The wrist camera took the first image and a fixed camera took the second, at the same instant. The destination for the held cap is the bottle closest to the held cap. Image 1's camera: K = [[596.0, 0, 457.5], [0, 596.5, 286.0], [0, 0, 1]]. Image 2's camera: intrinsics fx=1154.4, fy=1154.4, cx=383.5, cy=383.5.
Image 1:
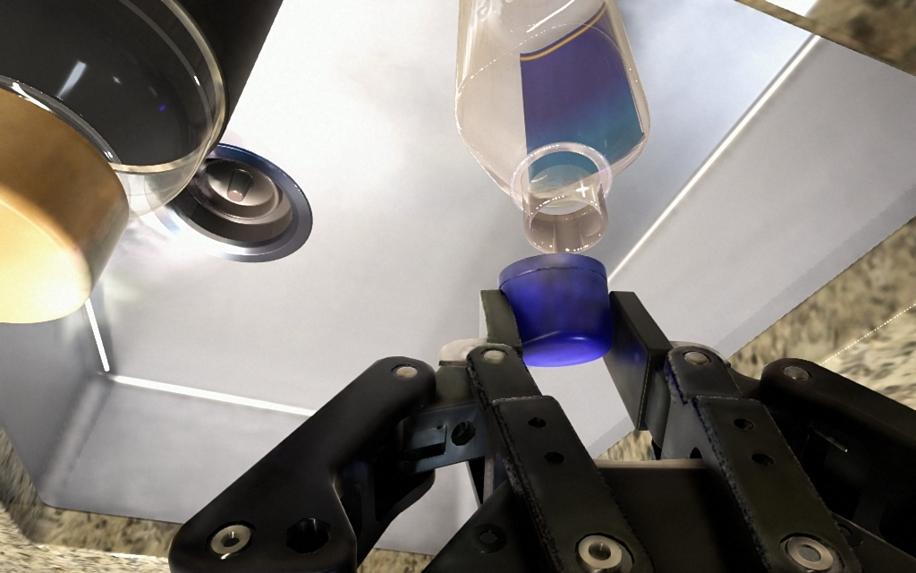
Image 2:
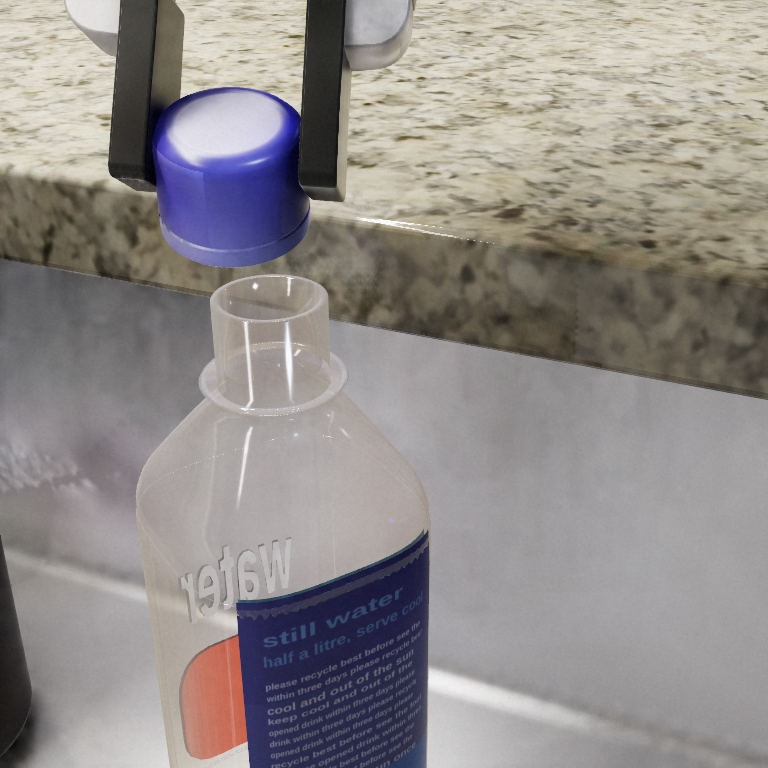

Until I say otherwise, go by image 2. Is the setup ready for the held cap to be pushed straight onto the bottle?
Not yet. Swing the held cap's rear end 17 deg away from the camera, pivoting on its leading end. Move the held cap 5.9 mm right. Then push it straight on.
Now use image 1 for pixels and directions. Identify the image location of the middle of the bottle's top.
(566, 226)
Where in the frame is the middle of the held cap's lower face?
(551, 276)
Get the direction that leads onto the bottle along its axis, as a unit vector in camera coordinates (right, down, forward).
[0.02, -0.77, 0.63]
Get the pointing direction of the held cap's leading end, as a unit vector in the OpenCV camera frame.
[-0.02, -0.92, 0.39]
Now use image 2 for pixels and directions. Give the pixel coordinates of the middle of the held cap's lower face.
(236, 220)
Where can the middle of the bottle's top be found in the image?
(269, 297)
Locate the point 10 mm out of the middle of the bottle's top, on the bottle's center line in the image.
(266, 254)
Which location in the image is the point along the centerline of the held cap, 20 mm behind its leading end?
(228, 137)
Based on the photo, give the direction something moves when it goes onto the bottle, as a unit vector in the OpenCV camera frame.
[0.01, 0.88, 0.48]
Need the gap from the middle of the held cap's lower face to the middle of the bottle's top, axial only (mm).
18.1 mm
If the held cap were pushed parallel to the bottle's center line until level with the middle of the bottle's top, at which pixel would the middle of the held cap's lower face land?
(241, 300)
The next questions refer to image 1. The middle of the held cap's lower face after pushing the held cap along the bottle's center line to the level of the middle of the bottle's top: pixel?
(546, 230)
